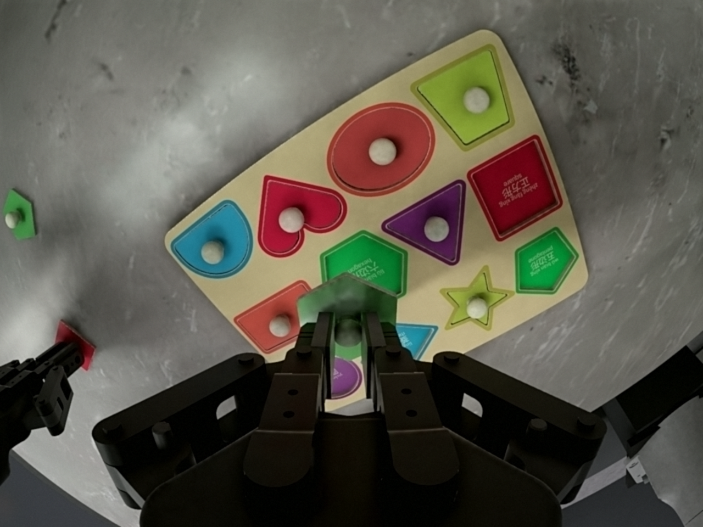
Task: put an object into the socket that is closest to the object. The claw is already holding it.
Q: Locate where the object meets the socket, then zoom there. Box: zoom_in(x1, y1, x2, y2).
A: zoom_in(190, 170, 450, 430)
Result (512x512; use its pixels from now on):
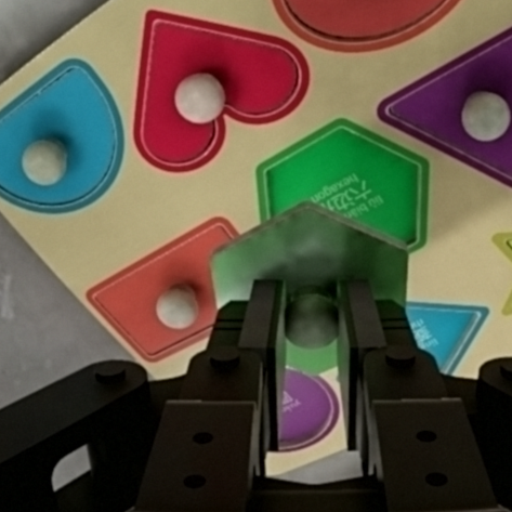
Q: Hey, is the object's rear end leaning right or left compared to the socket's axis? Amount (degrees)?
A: 1° right
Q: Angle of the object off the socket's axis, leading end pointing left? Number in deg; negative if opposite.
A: 1
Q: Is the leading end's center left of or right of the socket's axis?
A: Left
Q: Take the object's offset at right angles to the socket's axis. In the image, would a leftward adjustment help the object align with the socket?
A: No
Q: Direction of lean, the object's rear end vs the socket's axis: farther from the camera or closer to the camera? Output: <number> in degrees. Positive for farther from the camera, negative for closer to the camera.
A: 3
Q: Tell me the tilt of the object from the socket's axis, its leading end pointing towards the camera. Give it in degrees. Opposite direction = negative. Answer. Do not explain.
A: 3
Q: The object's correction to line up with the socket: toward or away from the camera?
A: Away
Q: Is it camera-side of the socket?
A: Yes.
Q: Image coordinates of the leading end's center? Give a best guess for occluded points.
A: (311, 291)
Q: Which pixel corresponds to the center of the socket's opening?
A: (343, 207)
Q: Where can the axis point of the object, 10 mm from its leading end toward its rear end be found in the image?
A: (311, 319)
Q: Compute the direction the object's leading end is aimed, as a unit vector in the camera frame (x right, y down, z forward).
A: [-0.02, -0.51, 0.86]
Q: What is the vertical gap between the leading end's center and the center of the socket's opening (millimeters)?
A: 50.3
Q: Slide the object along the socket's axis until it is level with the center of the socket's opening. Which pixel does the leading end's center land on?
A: (313, 189)
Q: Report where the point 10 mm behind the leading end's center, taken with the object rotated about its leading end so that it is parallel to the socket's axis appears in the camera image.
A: (310, 317)
